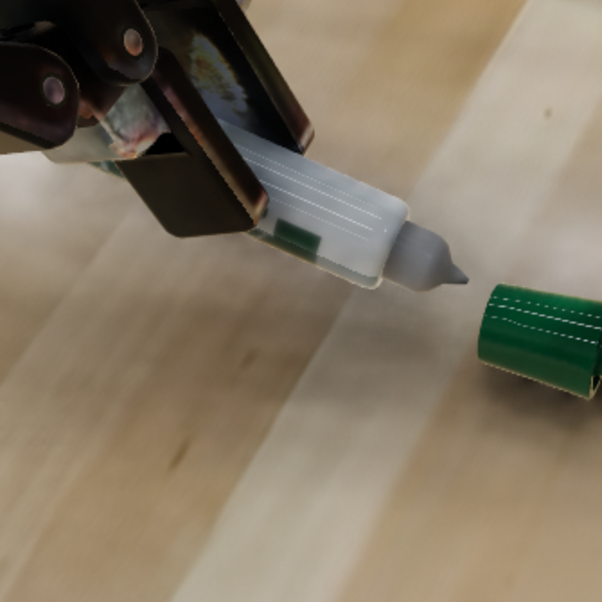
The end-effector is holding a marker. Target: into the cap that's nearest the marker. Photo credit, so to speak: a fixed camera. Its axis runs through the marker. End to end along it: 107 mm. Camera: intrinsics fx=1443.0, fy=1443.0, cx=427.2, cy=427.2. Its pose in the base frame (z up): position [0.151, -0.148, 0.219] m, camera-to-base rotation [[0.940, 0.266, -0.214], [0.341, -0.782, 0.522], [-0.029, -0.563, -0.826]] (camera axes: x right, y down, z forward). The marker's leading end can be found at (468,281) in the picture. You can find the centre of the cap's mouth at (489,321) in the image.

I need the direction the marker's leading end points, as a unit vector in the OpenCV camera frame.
[0.91, 0.41, -0.01]
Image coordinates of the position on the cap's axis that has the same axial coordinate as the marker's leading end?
(459,314)
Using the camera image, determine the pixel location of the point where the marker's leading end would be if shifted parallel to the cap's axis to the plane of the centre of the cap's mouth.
(498,289)
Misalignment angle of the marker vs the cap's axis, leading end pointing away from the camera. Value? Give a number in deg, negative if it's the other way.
11.1
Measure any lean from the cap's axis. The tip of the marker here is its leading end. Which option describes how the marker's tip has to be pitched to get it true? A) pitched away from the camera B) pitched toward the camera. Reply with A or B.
B
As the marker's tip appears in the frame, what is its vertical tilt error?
Tip tilted down
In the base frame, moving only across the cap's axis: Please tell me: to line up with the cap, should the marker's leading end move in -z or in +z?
-z
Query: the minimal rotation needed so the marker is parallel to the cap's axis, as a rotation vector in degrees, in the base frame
[0, -14, 1]
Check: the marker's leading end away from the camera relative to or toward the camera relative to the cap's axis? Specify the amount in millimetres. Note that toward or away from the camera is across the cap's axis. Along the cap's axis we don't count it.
0 mm
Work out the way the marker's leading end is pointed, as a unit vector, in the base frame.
[0.97, -0.01, -0.25]
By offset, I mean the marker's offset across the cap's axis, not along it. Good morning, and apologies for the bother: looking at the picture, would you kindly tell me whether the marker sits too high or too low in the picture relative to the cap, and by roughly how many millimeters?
Too high, by 6 mm
